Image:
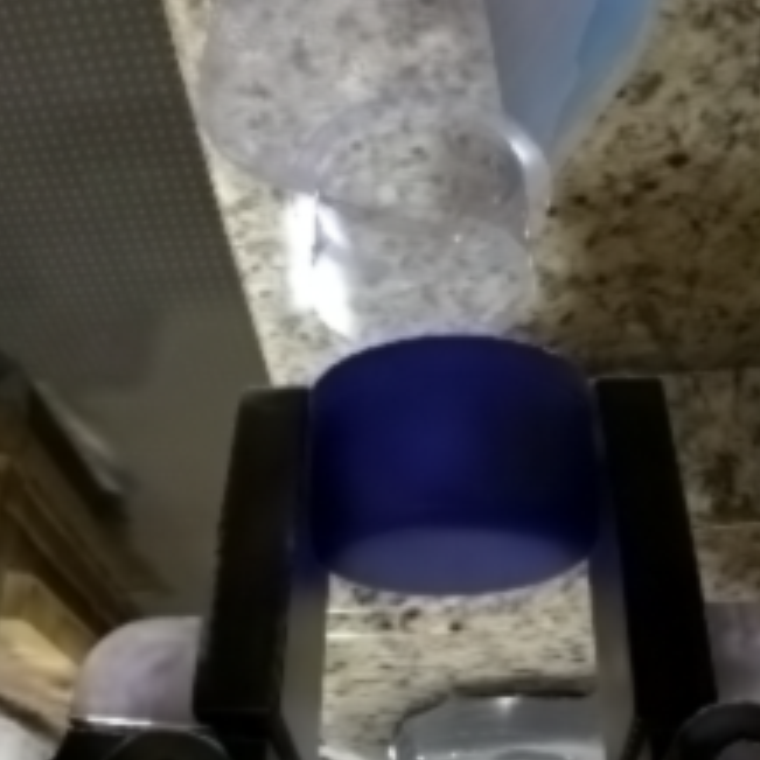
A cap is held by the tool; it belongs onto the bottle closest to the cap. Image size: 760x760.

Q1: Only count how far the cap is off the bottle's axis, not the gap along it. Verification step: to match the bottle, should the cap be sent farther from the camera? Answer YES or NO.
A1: NO

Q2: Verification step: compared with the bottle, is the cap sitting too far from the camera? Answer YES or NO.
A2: YES

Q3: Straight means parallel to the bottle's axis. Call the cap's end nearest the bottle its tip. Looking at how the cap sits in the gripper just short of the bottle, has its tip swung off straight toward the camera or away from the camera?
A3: Its tip has swung 7° toward the camera.

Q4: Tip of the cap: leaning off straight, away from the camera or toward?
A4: Toward
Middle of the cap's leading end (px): [450, 403]
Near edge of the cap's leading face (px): [449, 331]
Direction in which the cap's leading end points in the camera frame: [-0.01, -0.83, 0.56]
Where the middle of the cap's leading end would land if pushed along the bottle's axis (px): [446, 311]
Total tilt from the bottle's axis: 7°
